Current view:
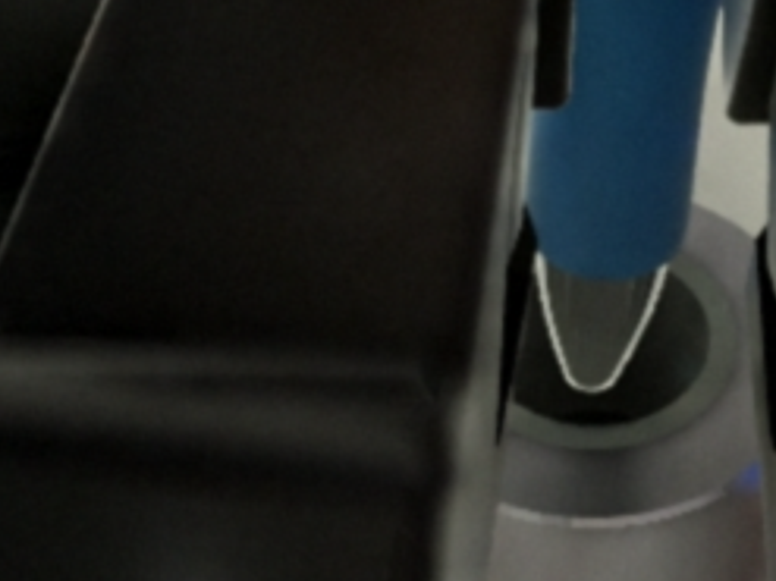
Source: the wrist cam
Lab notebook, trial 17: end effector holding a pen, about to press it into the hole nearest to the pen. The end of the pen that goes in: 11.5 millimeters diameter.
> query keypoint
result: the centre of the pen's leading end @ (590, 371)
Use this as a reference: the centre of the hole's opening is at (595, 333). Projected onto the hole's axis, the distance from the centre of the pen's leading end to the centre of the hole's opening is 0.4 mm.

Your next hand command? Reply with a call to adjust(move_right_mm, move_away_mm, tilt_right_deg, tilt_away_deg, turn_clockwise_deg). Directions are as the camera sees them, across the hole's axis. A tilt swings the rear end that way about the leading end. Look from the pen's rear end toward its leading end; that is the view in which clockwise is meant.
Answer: adjust(0.3, 4.0, -3, 2, 0)
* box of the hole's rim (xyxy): [479, 250, 709, 426]
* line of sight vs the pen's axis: 40.0°
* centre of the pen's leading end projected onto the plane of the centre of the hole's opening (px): (590, 374)
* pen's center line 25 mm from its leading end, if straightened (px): (597, 107)
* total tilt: 3.6°
